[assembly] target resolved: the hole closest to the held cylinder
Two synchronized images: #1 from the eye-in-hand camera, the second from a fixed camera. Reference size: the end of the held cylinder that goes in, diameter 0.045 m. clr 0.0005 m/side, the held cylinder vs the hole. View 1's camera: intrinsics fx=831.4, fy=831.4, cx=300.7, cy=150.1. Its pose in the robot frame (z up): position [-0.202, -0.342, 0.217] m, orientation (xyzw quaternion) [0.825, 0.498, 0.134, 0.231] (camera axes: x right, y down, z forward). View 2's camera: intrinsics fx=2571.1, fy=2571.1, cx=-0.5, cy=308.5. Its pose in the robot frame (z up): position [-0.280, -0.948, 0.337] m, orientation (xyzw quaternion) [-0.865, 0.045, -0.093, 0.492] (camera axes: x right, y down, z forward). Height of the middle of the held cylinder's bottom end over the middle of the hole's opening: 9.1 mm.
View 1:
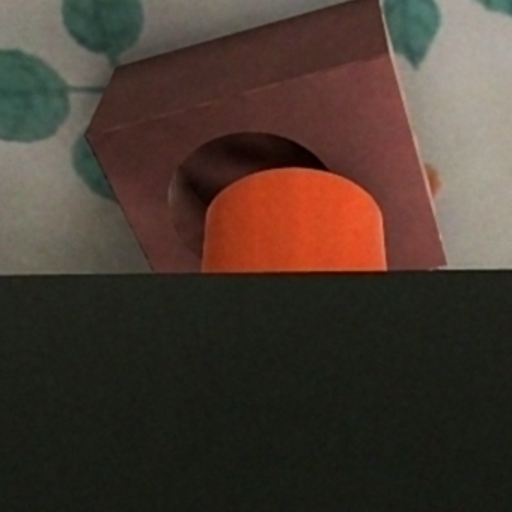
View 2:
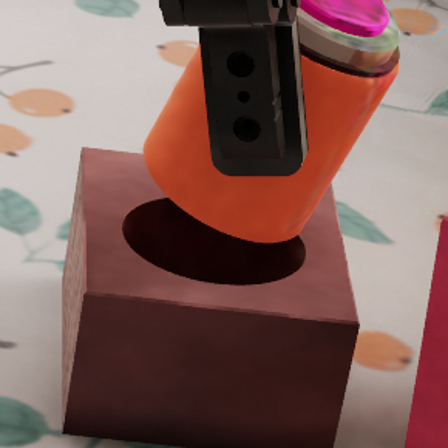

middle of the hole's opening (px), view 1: (254,208)
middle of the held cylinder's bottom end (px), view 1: (294,222)
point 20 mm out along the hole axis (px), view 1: (250,256)
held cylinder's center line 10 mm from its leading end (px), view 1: (294,256)
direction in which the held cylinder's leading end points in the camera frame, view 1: [0.00, -0.76, 0.65]
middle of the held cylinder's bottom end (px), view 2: (221,187)
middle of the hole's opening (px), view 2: (214,239)
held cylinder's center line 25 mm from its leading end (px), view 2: (268,109)
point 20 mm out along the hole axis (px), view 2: (227,167)
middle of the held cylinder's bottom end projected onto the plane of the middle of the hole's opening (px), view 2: (215,219)
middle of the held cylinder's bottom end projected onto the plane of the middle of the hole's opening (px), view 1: (295,201)
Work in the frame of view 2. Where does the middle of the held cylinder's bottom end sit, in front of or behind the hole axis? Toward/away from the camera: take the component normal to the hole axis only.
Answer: behind
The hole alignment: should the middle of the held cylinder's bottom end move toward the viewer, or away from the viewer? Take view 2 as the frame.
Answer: toward
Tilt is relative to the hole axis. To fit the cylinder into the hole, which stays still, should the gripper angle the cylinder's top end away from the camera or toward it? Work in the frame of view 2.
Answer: Angle the top end 2.3 degrees away from the camera.
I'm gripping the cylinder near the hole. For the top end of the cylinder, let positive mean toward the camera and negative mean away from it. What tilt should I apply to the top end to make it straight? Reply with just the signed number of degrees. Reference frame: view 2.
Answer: -2.3
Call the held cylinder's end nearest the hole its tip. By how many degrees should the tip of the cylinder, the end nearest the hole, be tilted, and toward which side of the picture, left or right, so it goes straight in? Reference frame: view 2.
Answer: 18.0° to the right
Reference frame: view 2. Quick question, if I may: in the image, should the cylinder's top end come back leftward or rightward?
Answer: It should come back 18.0° leftward.
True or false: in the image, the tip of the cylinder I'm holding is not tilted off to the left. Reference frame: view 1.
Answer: False
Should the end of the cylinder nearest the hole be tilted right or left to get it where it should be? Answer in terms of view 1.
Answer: right
